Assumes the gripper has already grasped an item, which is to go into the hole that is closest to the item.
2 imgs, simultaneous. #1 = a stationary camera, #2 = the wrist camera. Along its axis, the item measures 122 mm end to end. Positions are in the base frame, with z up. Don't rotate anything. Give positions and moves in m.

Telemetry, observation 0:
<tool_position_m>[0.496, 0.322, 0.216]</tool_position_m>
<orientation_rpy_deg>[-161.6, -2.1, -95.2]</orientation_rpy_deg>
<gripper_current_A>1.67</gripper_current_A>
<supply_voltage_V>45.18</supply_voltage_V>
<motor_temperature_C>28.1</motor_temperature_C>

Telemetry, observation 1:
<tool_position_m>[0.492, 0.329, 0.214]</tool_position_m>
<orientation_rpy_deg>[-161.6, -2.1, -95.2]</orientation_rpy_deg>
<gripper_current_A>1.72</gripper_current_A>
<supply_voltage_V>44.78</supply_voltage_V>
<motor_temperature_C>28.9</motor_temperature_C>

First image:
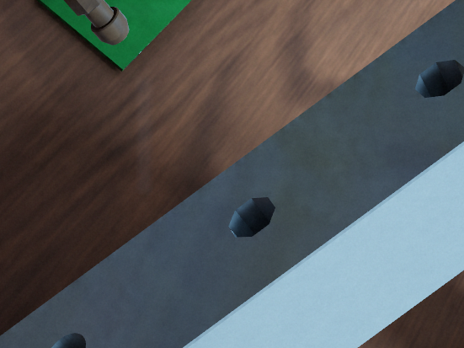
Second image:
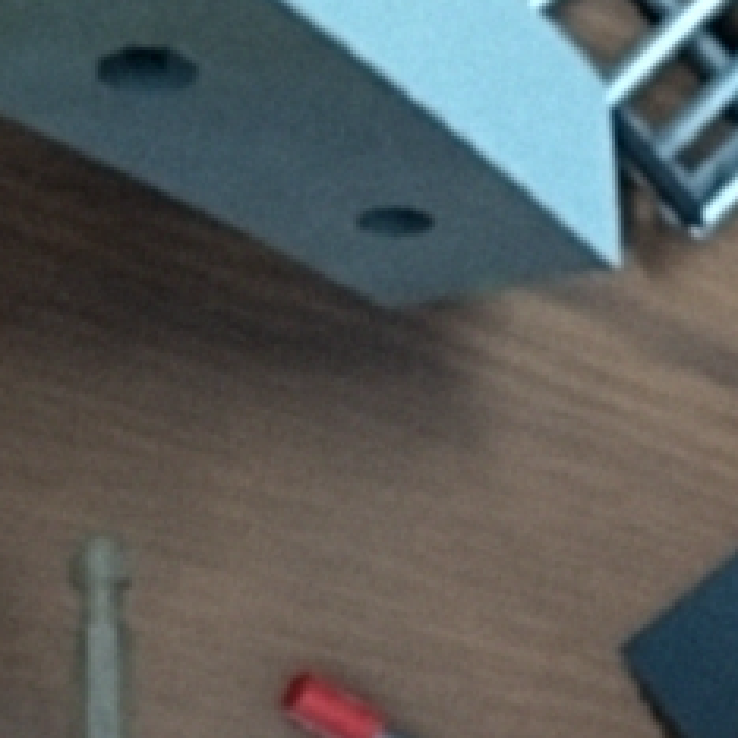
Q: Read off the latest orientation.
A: [-161.6, -2.1, -95.2]
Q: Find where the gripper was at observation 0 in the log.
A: [0.496, 0.322, 0.216]
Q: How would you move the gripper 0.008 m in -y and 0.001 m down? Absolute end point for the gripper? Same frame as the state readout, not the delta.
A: [0.492, 0.321, 0.213]
